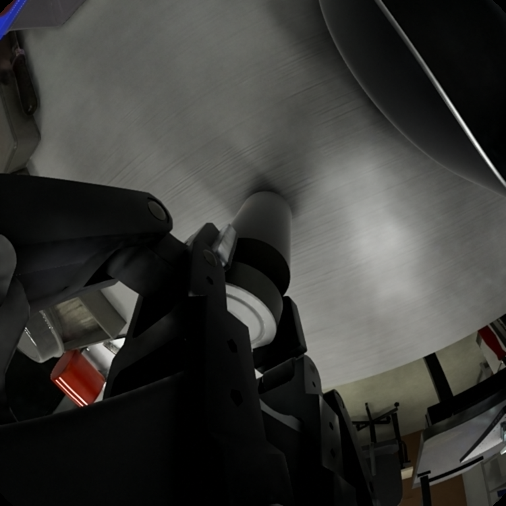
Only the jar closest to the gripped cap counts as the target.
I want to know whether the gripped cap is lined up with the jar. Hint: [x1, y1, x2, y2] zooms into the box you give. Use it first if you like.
[180, 230, 330, 380]
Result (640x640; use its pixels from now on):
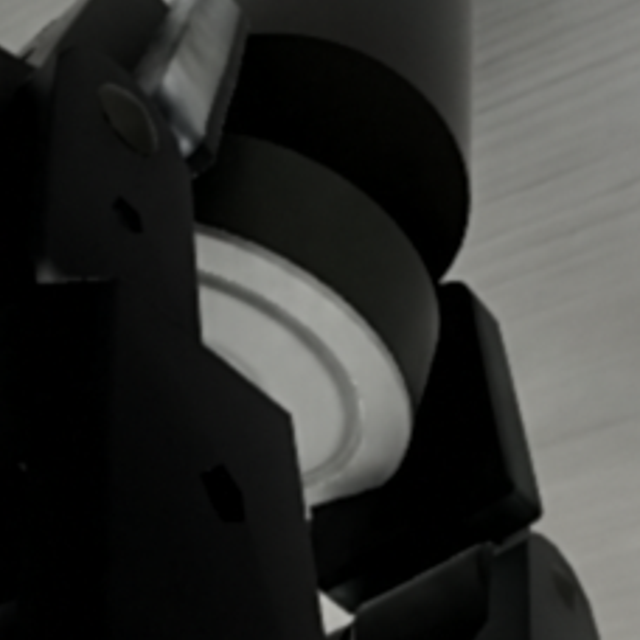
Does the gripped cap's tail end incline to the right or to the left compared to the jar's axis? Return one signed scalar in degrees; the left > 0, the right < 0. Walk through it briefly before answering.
Leading end at [238, 294]
10 mm back along its center line: [204, 366]
If it were straight, that would be at [215, 360]
The difference has a component of 9.3 px to the left
At about 10.73 px/mm, that's 9.3 / 10.73 = 0.9 mm
Its tail end leans asin(0.9 / 10) = 5° that way, so its leading end points to the right
Final answer: +5
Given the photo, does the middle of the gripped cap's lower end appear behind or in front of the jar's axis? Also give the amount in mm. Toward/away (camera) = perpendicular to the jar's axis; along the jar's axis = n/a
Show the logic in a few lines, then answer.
Leading end at [238, 294], jar at [287, 200]
Gap along the axis ≈ 15.0 mm
Pushed straight on, it lands at [266, 212]
Its miss has a component of 17.8 px away from the viewer
Scale that way ≈ 7.29 px/mm
Offset = 17.8 / 7.29 = 2.4 mm
Final answer: Behind, 2.4 mm
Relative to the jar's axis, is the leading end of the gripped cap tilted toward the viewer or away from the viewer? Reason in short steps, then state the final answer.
If it were straight, the gripped cap would be seen about 41° from end-on
It's seen about 49° from end-on
Its tail end leans 49 - 41 = 8° away from the viewer, so its leading end points toward the viewer
Final answer: Toward
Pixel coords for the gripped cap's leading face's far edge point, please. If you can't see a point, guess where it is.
[205, 404]
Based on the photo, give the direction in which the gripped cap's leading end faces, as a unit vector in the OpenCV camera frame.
[0.27, -0.55, 0.79]
